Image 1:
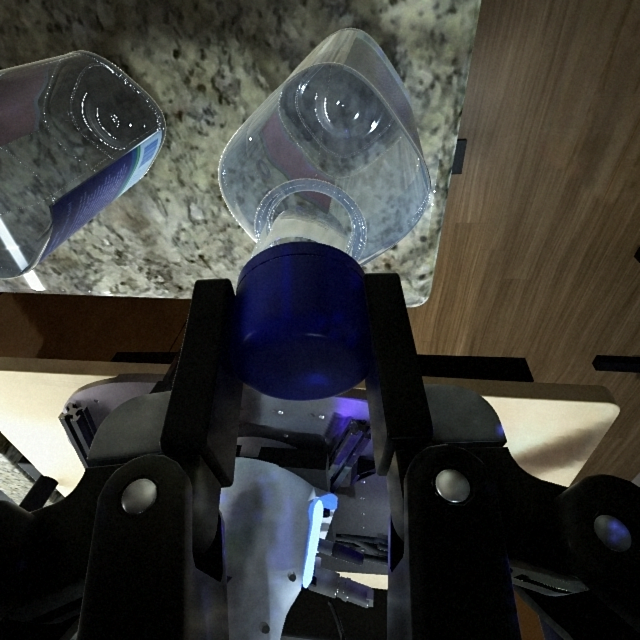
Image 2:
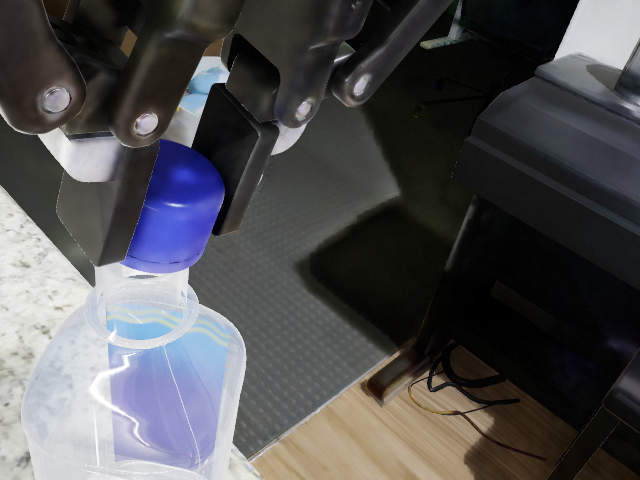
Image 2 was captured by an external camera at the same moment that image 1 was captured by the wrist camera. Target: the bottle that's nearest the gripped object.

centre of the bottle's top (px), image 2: (142, 252)
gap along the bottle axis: 6.2 mm
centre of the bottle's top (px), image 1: (298, 275)
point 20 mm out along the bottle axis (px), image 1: (283, 329)
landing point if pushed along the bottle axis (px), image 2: (149, 249)
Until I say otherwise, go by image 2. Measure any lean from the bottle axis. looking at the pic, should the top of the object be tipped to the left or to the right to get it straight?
left
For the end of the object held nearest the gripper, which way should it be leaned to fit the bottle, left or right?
left
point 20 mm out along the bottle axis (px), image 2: (142, 192)
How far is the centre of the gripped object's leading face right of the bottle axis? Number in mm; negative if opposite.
1.8
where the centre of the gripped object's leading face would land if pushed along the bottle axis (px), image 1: (306, 276)
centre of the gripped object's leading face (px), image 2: (149, 232)
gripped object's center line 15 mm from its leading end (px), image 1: (303, 342)
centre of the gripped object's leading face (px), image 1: (302, 291)
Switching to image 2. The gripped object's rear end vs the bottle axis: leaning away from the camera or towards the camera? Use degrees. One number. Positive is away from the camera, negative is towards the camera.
-4.3
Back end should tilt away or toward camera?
away
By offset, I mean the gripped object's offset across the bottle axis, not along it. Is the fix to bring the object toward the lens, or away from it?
Toward the lens, 0.9 mm.
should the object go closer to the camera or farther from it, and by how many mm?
closer to the camera, 0.9 mm
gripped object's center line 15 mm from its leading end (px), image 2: (163, 190)
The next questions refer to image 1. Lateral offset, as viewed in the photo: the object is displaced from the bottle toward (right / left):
Right
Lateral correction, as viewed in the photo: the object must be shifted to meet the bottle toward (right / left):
Left
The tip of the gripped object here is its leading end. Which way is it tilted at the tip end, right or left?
left
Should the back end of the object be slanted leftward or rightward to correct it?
It should be slanted leftward.
